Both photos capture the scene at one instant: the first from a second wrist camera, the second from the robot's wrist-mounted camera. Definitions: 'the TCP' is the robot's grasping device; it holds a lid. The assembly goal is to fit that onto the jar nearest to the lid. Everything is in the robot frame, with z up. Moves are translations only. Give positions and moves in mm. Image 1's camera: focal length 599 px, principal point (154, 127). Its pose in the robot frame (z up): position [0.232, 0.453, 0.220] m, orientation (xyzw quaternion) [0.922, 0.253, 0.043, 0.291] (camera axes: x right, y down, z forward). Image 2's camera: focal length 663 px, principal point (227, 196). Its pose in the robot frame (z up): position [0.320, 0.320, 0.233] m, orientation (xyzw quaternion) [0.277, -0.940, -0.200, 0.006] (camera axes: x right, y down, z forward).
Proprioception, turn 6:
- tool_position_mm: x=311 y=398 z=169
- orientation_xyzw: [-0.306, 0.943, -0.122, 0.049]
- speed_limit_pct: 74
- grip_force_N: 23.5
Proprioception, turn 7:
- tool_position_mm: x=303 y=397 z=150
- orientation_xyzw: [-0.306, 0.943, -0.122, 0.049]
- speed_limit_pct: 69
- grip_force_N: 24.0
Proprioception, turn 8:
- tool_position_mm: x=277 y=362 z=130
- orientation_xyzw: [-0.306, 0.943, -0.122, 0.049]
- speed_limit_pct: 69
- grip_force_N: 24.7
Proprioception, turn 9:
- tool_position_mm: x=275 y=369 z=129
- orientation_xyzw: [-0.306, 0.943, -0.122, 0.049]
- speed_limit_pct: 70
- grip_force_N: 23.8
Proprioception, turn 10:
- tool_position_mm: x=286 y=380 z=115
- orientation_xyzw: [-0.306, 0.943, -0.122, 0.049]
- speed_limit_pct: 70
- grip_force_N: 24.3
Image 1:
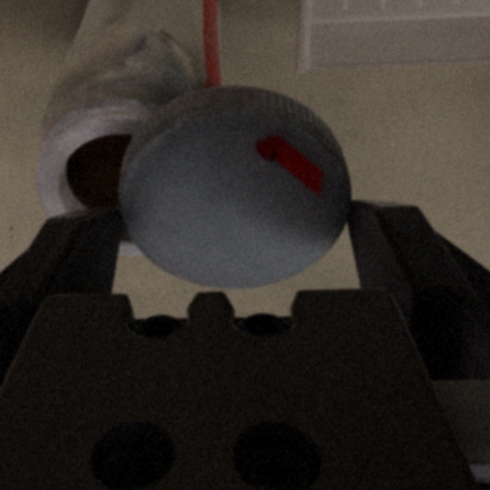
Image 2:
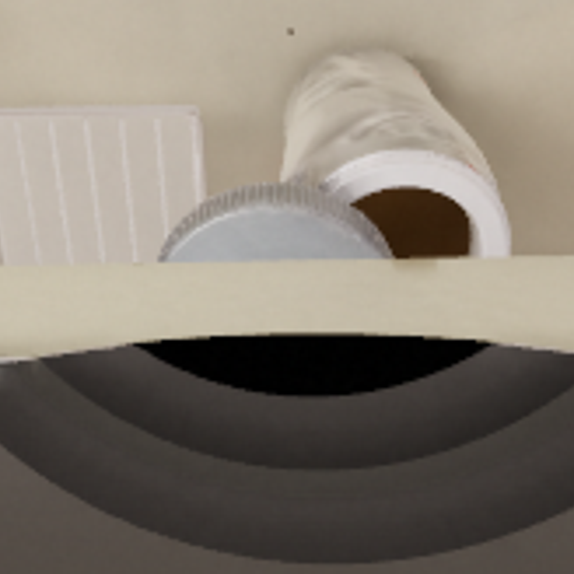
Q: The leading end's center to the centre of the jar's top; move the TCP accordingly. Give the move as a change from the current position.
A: x=-18 y=-19 z=-4
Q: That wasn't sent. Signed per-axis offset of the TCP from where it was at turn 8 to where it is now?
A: x=9 y=18 z=-15
